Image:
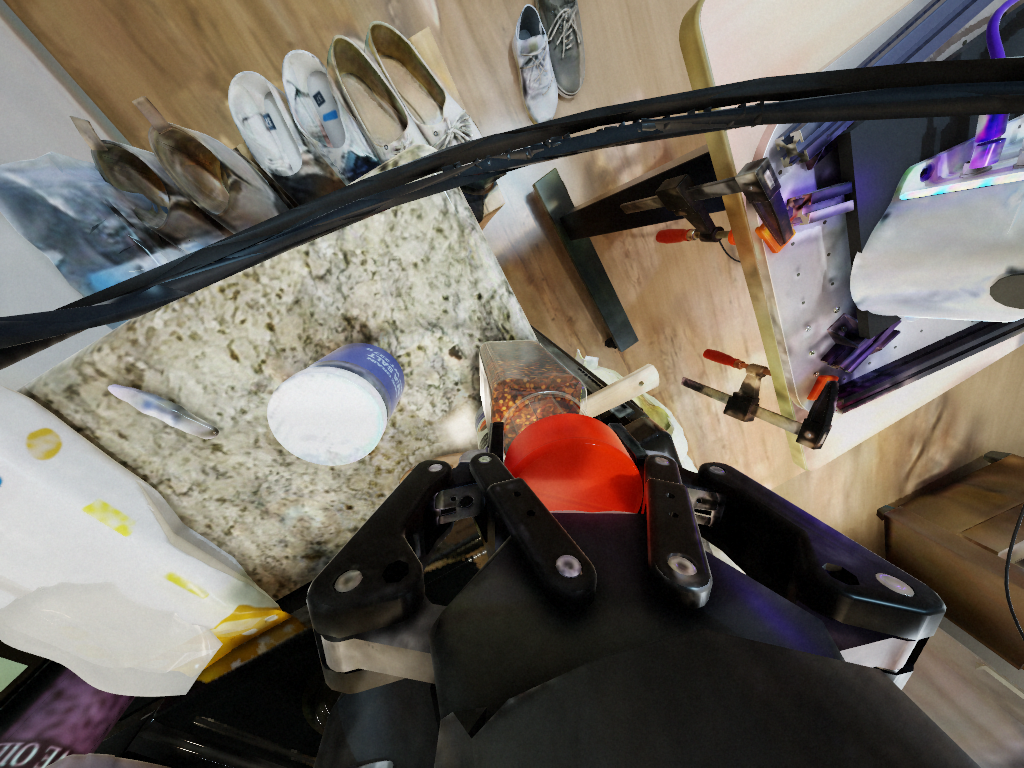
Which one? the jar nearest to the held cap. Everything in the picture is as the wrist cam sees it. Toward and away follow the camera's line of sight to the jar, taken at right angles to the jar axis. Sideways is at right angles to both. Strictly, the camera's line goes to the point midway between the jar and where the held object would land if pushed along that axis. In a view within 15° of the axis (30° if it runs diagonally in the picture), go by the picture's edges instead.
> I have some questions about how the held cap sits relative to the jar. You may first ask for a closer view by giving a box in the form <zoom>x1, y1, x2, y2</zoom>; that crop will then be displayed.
<zoom>440, 320, 630, 510</zoom>
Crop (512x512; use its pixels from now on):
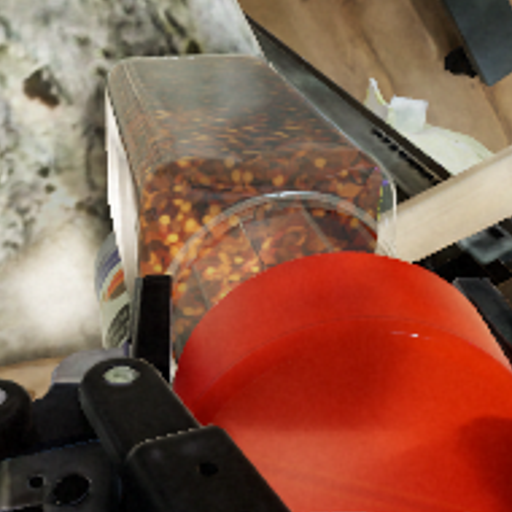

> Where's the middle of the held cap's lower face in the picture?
(334, 397)

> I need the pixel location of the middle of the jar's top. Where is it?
(312, 367)

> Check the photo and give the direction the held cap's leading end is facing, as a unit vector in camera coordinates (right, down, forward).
[0.00, -0.36, 0.93]

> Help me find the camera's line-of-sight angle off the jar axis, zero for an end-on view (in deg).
40°

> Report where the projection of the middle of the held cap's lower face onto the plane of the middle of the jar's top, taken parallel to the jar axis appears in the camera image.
(312, 356)

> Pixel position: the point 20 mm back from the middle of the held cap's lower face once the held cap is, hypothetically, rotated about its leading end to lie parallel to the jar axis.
(379, 480)

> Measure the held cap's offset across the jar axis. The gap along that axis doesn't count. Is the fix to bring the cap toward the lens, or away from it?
Away from the lens, 2.3 mm.

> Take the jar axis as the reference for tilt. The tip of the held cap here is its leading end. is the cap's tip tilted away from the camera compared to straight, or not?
yes

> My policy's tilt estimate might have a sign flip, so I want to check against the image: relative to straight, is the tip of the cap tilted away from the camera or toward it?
The tip is tilted away from the camera.

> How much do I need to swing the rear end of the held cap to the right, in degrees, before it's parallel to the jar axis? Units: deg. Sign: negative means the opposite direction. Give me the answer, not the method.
+9

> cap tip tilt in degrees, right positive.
9
